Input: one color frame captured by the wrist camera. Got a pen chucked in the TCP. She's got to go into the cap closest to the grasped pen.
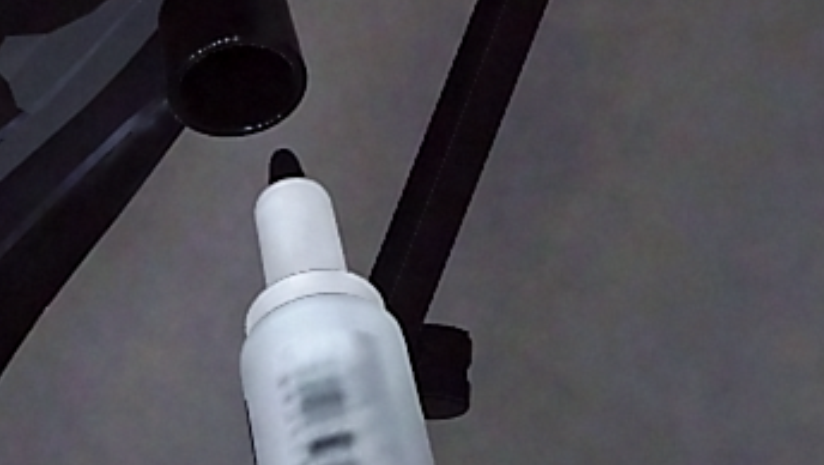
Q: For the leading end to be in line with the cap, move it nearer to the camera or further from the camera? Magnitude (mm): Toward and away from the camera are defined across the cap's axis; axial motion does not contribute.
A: 2.5 mm nearer
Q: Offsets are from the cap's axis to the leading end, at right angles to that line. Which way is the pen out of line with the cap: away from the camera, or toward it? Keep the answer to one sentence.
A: It is out of line away from the camera.
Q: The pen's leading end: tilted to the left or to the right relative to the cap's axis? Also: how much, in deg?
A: 0.8° right
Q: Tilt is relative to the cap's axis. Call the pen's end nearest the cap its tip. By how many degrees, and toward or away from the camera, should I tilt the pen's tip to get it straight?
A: 5.4 degrees, toward the camera.
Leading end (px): [281, 152]
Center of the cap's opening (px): [237, 89]
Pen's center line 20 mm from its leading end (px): [310, 297]
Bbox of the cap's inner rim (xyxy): [179, 47, 295, 130]
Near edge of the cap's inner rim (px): [228, 48]
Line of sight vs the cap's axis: 46.1°
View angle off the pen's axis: 42.5°
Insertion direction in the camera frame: [-0.14, -0.74, 0.66]
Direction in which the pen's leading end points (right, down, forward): [-0.12, -0.68, 0.73]
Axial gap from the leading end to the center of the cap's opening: 7.2 mm
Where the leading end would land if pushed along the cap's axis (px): [270, 100]
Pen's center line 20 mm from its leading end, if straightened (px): [316, 309]
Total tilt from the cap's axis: 5.5°
